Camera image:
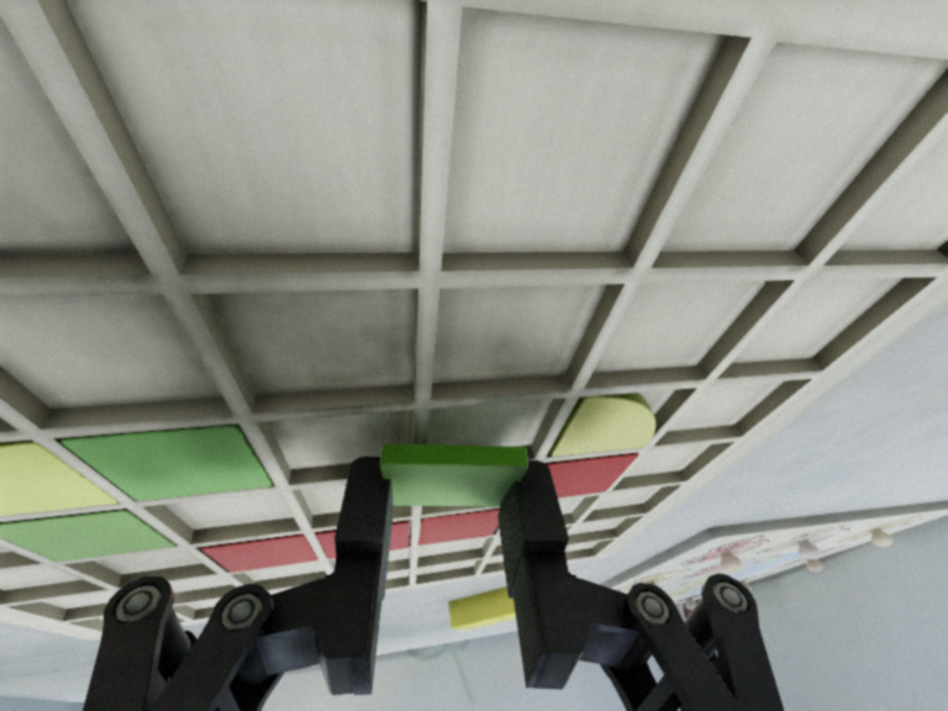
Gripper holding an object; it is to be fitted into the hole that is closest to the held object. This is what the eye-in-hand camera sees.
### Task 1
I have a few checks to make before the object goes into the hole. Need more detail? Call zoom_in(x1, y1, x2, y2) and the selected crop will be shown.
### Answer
zoom_in(270, 270, 640, 640)
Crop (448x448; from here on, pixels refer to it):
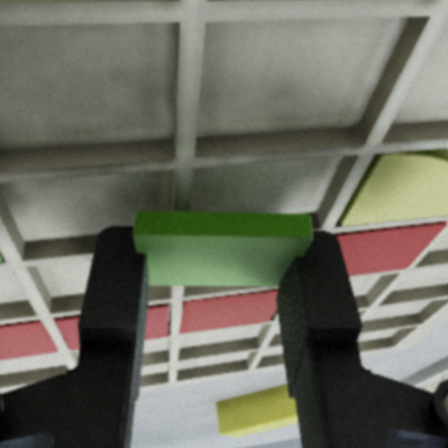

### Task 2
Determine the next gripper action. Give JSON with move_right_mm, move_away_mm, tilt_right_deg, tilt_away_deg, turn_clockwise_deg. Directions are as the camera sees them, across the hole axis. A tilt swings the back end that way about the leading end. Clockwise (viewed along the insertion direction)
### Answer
{"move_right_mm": 8.9, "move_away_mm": 1.0, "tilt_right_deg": 9, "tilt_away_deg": -3, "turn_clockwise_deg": 2}

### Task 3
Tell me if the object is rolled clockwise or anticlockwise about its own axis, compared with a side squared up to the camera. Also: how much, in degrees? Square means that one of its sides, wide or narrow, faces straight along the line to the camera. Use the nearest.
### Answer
Clockwise, 2.8°

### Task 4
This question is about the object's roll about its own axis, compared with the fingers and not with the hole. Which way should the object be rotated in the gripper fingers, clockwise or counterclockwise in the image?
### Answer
Clockwise

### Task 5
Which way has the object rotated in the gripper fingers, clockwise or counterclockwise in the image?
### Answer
Counterclockwise

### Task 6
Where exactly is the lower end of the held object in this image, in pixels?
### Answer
(220, 242)

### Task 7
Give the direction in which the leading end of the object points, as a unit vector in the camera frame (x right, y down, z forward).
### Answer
[-0.02, -0.83, 0.56]

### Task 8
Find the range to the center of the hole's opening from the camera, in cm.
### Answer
9.3 cm

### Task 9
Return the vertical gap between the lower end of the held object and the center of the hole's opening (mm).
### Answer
6.1 mm

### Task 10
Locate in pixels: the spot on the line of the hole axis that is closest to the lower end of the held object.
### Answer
(273, 234)

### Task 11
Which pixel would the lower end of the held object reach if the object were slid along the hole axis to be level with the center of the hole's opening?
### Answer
(215, 209)
